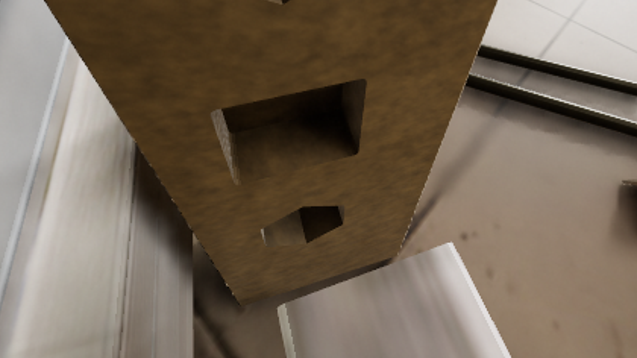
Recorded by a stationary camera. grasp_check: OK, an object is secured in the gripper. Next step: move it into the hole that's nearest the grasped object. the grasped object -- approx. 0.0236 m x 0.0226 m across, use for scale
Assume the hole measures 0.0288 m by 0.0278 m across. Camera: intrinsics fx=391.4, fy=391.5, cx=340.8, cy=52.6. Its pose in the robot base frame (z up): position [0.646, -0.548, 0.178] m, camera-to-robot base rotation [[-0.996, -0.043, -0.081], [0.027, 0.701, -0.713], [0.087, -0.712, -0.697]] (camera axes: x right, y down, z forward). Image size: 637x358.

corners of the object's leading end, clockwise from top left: [276, 306], [454, 240], [421, 289], [286, 342]
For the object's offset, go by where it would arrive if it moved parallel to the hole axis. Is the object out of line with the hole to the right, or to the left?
right
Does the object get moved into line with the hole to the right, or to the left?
left
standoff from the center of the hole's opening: 32 mm
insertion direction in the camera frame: [-0.29, -0.69, 0.67]
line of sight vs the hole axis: 57 deg
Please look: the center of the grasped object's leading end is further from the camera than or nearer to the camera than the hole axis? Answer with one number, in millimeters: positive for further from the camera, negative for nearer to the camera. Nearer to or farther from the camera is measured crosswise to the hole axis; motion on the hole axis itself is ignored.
-4
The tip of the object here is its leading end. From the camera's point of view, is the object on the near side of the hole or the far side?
The near side.
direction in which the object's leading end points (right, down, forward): [-0.32, -0.68, 0.66]
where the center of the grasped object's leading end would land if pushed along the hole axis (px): [310, 119]
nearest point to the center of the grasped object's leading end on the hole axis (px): [340, 311]
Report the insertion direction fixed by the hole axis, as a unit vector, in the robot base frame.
[0.26, -0.96, 0.00]
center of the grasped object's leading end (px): [363, 296]
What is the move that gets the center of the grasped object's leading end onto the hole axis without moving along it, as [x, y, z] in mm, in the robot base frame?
[2.9, 0.8, -5.0]
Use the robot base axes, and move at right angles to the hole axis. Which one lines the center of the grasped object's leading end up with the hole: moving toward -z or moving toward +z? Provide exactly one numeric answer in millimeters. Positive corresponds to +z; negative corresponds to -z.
-5
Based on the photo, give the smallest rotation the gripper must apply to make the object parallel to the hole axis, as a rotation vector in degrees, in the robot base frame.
[0, 0, -2]
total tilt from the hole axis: 2 deg
